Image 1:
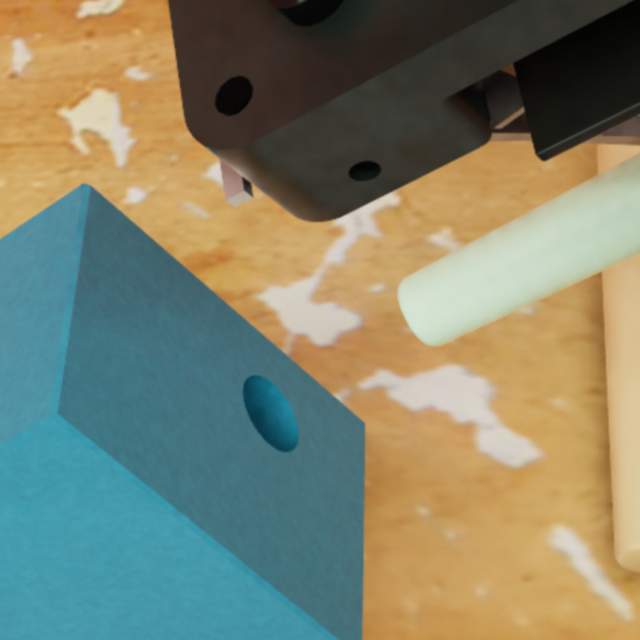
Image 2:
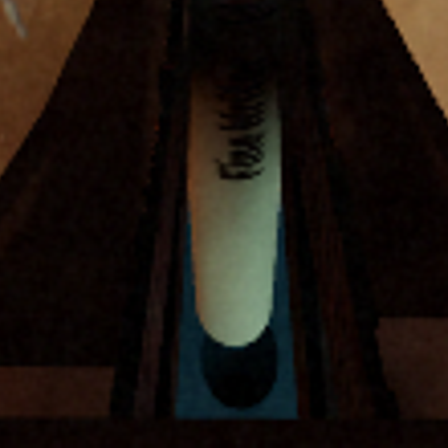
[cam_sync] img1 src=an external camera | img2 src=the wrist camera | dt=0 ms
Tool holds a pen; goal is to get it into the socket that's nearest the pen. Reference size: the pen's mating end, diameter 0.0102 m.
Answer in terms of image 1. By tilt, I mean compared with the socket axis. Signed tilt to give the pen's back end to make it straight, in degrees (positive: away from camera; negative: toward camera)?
-3°
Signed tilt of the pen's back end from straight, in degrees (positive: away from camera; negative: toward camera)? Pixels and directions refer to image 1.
+3°
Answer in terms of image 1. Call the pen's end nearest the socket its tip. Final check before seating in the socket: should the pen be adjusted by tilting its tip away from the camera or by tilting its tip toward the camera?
It should be adjusted by tilting its tip 3° away from the camera.
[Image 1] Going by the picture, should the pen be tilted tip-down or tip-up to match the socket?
tip-down
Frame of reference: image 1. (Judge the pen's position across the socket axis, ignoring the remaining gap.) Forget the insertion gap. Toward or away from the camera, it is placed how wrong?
Too much toward the camera
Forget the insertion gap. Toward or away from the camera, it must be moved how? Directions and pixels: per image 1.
Away from the camera
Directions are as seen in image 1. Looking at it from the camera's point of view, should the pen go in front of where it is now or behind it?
behind
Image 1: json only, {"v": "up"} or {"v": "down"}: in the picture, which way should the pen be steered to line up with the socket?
{"v": "down"}
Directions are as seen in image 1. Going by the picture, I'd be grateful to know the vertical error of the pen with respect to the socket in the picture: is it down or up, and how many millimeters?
Up, 1.9 mm
